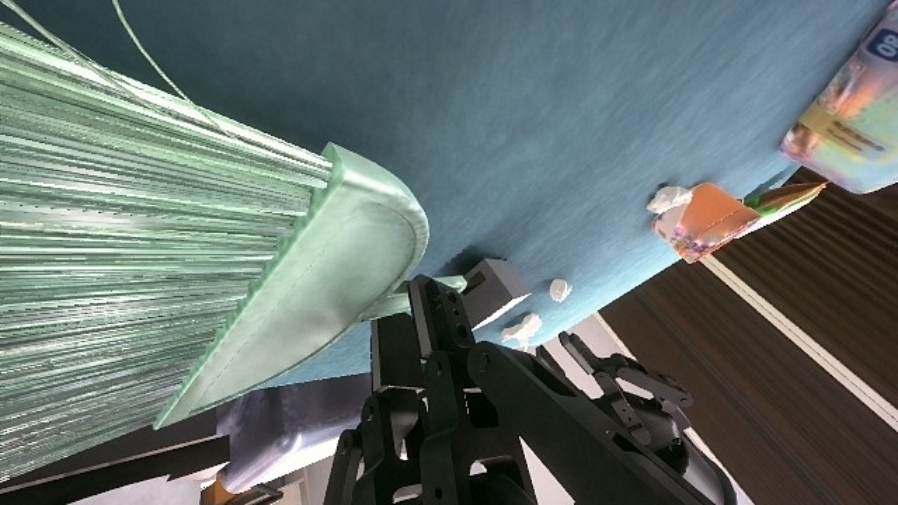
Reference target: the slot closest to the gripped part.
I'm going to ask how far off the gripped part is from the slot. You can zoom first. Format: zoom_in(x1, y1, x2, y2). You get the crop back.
zoom_in(380, 220, 530, 370)
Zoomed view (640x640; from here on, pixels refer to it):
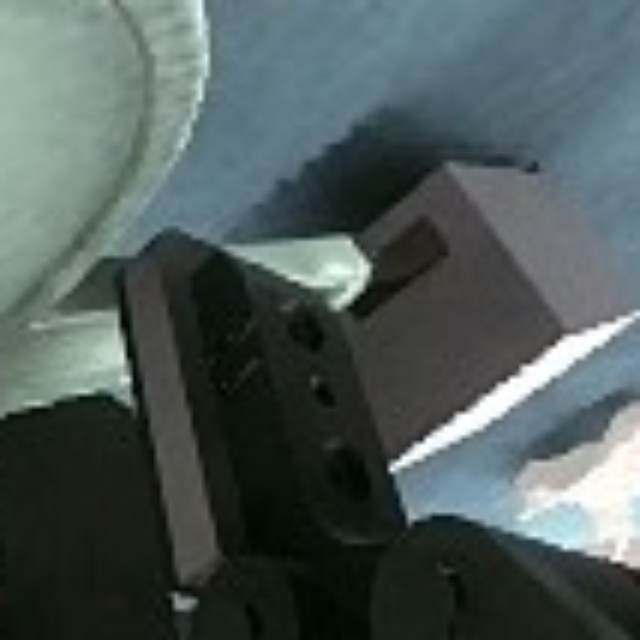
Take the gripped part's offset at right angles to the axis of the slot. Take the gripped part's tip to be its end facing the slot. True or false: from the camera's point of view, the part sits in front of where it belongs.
True
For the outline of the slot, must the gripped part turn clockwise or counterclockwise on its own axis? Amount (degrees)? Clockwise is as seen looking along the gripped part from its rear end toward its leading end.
Counterclockwise, 1°
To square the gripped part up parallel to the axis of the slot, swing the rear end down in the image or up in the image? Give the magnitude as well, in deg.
Up, 1°
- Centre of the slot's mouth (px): x=391, y=269
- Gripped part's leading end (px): x=336, y=285
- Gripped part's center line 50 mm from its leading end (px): x=131, y=323
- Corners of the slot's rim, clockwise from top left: x=332, y=287, x=425, y=213, x=452, y=250, x=357, y=325
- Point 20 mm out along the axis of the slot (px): x=341, y=275
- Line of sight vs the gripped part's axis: 29°
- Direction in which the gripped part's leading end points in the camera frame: [0.51, 0.02, 0.86]
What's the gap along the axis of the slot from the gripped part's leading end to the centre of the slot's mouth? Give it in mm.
Hard to tell from this far: probably 15 to 37 mm. A closer look would help.
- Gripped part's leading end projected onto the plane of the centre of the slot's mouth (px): x=402, y=277
